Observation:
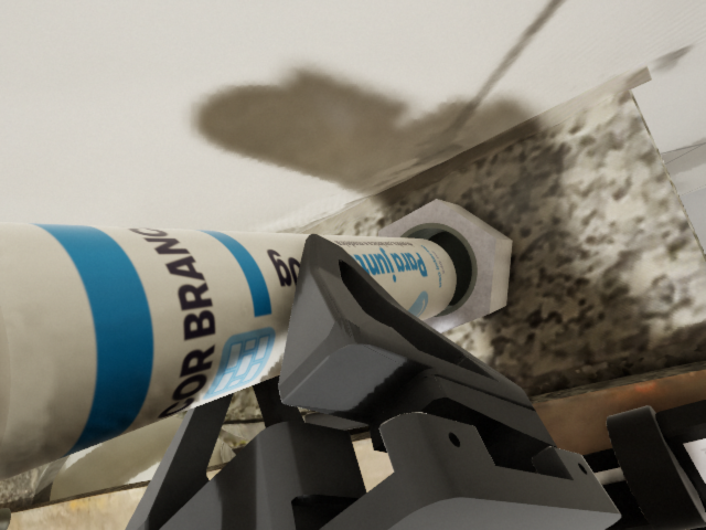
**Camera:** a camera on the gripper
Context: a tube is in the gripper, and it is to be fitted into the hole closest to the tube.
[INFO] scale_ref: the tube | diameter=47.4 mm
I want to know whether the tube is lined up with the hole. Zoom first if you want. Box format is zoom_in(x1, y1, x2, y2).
zoom_in(140, 30, 530, 420)
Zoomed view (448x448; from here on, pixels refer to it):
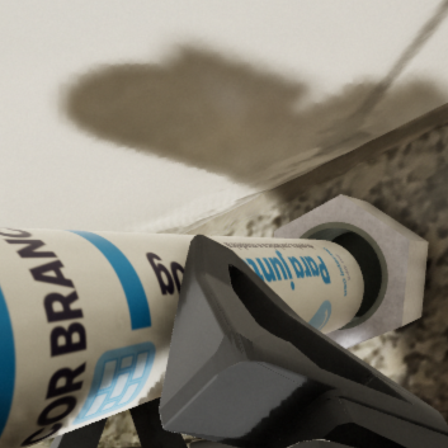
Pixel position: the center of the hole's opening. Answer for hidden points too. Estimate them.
[333, 276]
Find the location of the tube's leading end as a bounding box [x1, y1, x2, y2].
[276, 239, 363, 332]
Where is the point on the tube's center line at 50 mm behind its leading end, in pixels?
[275, 293]
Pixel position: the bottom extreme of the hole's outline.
[339, 324]
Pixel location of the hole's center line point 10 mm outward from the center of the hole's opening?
[326, 276]
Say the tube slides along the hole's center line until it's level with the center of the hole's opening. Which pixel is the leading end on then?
[321, 285]
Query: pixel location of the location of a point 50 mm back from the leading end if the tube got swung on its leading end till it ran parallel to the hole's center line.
[275, 292]
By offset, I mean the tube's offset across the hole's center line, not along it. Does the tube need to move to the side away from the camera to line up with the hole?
No
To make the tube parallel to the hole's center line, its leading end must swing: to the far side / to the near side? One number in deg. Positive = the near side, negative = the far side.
0.1
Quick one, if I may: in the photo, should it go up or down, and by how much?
Up, 4.3 mm
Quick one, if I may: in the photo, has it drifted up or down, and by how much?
Down, 4.3 mm
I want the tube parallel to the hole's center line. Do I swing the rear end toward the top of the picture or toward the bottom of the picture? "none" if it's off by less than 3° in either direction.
none
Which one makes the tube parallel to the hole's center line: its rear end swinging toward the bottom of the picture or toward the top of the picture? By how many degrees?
Up, 0.6°
